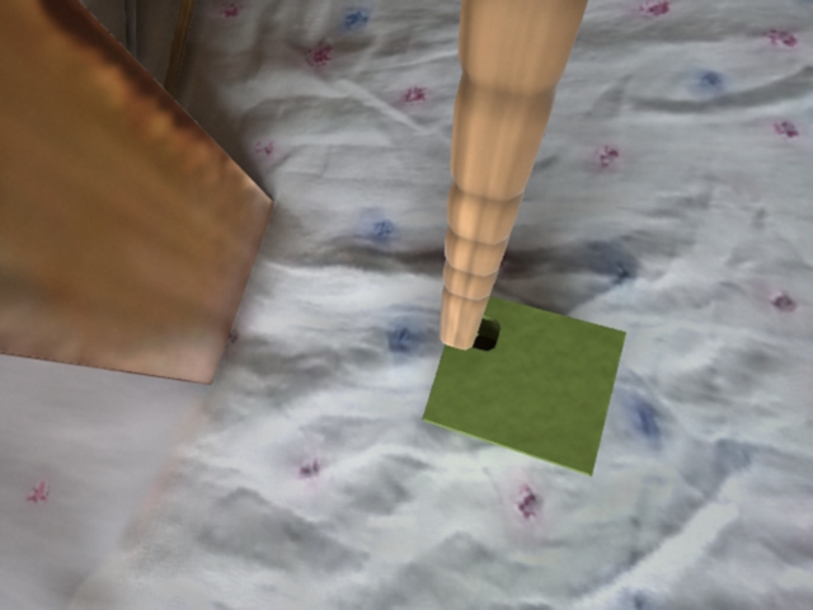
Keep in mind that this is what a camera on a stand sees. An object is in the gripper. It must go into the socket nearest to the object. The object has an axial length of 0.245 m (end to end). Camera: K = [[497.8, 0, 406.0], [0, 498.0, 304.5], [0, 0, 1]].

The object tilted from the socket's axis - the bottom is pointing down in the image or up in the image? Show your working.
Bottom at [458, 331]
50 mm back along its center line: [486, 199]
If it were straight, that would be at [429, 245]
The difference has a component of 44.5 px up in the image
At about 9.04 px/mm, that's 44.5 / 9.04 = 4.9 mm
Its upper end leans asin(4.9 / 50) = 6° that way, so its bottom points down in the image
Final answer: down
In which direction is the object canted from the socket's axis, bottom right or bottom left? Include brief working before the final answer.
Bottom at [458, 331]
50 mm back along its center line: [486, 199]
If it were straight, that would be at [429, 245]
The difference has a component of 57.3 px right
At about 9.72 px/mm, that's 57.3 / 9.72 = 5.9 mm
Its upper end leans asin(5.9 / 50) = 7° that way, so its bottom points left
Final answer: left
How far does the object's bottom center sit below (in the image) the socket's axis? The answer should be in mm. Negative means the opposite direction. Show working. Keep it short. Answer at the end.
Bottom at [458, 331], socket at [481, 332]
Gap along the axis ≈ 15.3 mm
Pushed straight in, it lands at [462, 343]
Its miss has a component of 10.6 px down in the image
Scale that way ≈ 4.33 px/mm
Offset = 10.6 / 4.33 = 2.4 mm
Final answer: 2.4
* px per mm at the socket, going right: 4.4
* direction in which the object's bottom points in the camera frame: [0.04, 0.33, 0.94]
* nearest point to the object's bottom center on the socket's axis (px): [480, 318]
